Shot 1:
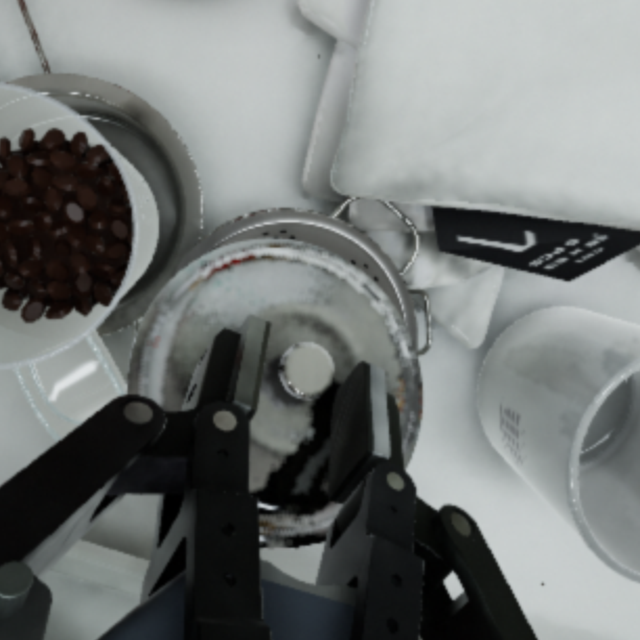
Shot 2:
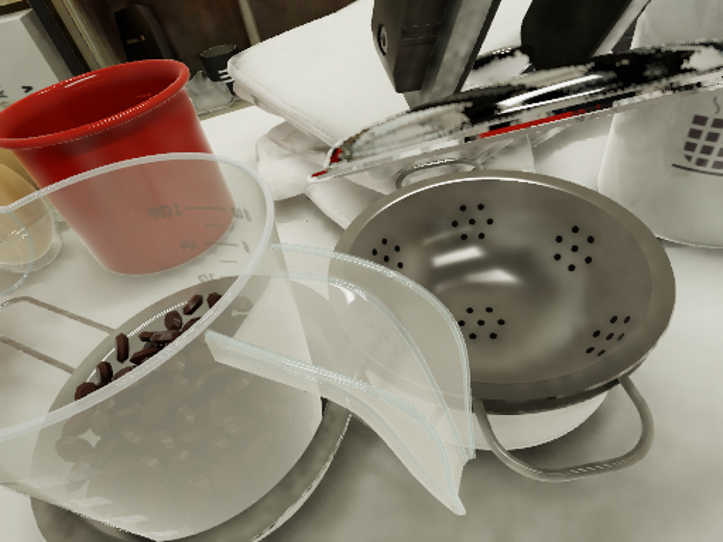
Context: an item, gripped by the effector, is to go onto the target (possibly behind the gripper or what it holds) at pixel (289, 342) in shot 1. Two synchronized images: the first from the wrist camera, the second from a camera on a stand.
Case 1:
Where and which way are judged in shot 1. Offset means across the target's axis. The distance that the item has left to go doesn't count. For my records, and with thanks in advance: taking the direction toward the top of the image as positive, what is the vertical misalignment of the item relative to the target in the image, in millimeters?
-5 mm
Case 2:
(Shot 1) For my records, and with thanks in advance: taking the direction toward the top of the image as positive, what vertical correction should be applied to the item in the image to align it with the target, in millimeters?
+5 mm
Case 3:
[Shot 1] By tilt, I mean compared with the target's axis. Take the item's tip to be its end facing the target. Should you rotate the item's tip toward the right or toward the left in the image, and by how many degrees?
Toward the right, 18°
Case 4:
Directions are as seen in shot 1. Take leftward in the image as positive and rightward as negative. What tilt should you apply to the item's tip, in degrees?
-18°
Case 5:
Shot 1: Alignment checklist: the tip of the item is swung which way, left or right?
left
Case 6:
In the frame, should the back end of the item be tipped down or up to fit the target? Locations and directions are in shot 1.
down
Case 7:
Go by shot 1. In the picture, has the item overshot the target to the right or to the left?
It has overshot to the left.
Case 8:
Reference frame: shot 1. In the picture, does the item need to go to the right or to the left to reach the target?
It needs to go to the right.
